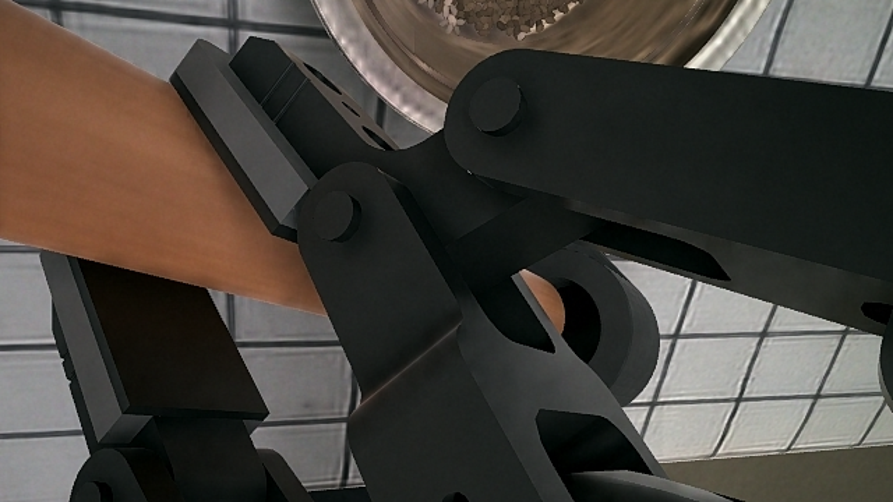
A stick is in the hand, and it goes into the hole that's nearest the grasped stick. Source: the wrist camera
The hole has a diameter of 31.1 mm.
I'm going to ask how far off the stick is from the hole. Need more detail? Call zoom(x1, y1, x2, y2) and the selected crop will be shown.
zoom(390, 220, 660, 490)
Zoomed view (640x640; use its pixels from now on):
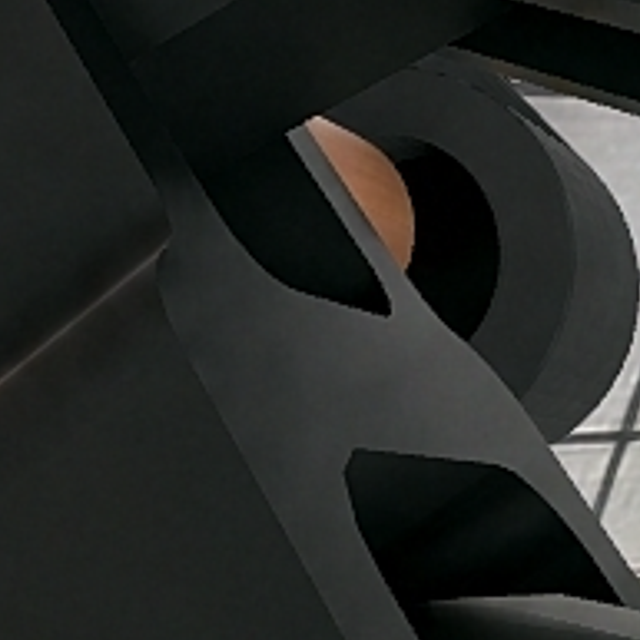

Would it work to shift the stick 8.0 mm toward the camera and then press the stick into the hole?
Yes. It's already straight, so go ahead.
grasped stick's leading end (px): [320, 234]
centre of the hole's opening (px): [377, 257]
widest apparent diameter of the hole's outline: 253 px
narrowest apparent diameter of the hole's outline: 233 px
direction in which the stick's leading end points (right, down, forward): [0.52, 0.24, 0.82]
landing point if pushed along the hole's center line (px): [322, 235]
